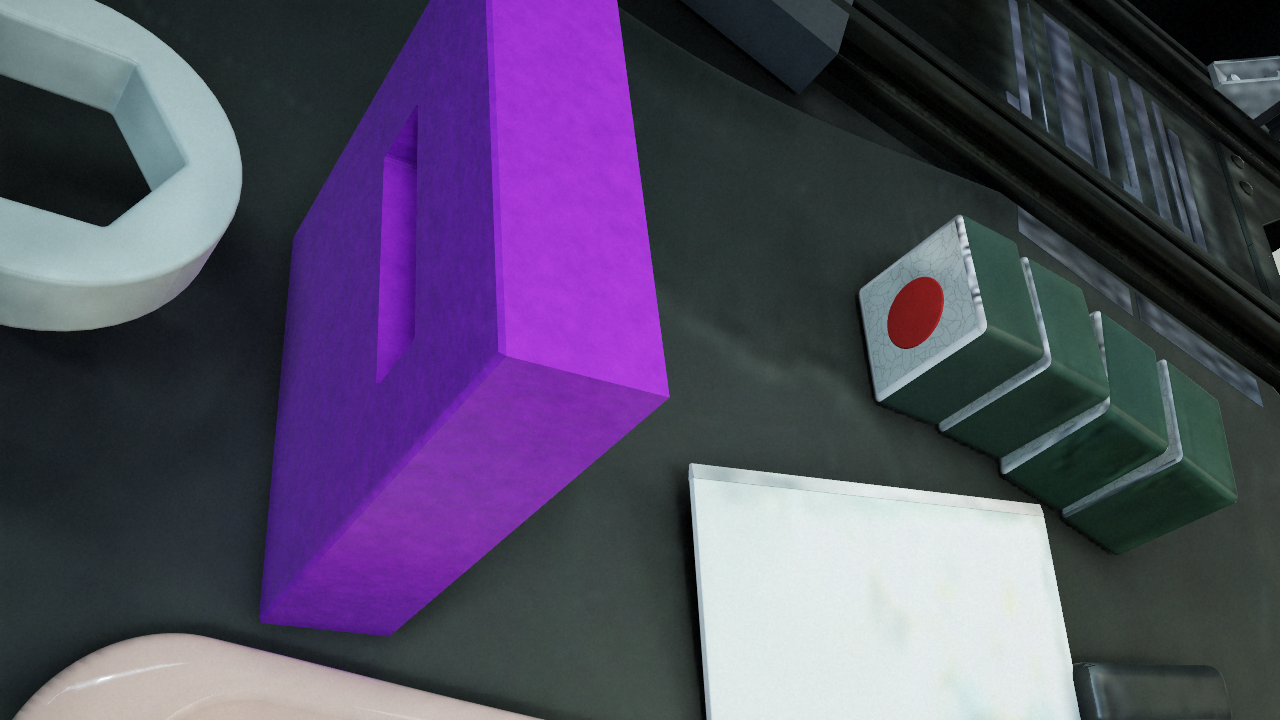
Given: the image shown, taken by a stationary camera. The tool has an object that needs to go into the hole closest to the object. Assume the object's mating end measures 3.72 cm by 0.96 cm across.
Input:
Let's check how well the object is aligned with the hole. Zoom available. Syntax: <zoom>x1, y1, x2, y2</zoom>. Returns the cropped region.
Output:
<zoom>0, 0, 720, 720</zoom>
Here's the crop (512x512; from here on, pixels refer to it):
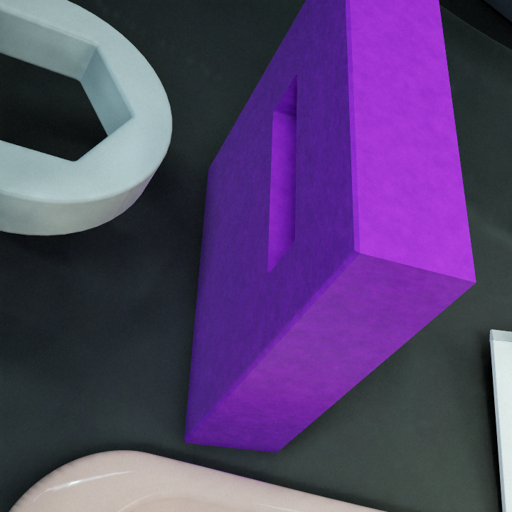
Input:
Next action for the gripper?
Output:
Tilt the object's tail end 3° toward the bottom of the picture and 3° to the far side, pivoting on its leading end. Move the object 2.5 mm toward the top of the picture and 14.1 mm to the far side. Then slide it straight in.
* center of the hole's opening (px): (282, 169)
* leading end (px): (162, 149)
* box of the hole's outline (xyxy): [267, 72, 297, 276]
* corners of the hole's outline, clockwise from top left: (297, 72), (295, 240), (267, 276), (273, 111)
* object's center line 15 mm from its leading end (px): (60, 115)
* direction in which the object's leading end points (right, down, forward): [0.80, 0.26, 0.55]
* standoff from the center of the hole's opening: 23.7 mm
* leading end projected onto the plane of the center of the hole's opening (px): (302, 189)
